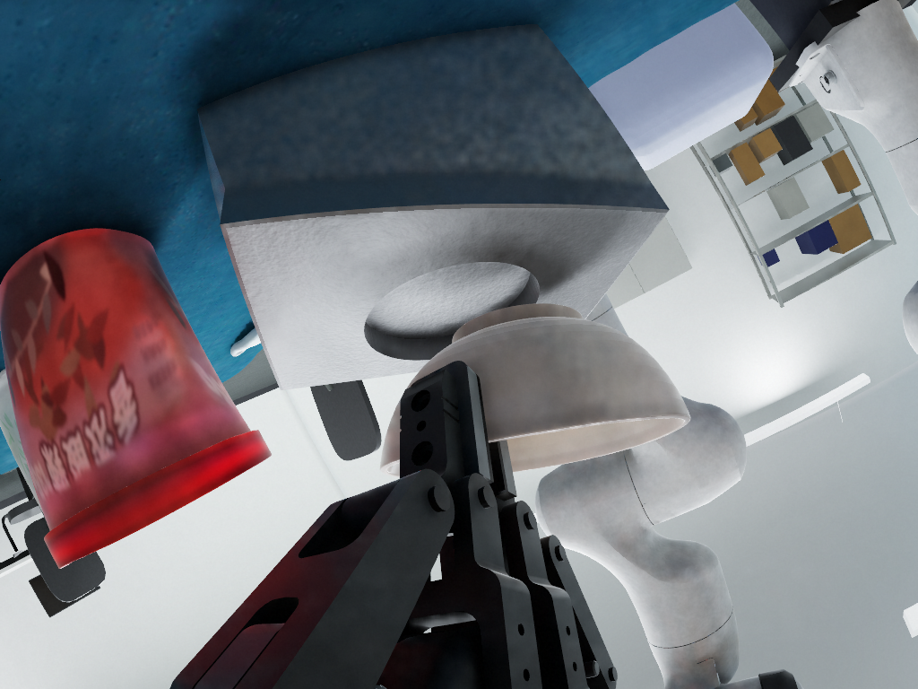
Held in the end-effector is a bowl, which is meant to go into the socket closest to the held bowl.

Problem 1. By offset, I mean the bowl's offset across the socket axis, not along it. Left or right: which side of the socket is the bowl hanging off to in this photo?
right

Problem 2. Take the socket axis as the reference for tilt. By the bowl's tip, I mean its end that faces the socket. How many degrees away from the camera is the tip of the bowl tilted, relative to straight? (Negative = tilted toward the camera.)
-3°

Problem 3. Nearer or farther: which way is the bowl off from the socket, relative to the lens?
Nearer

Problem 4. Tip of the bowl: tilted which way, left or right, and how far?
9° to the right

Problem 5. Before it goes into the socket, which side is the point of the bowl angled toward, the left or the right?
It's angled toward the right.
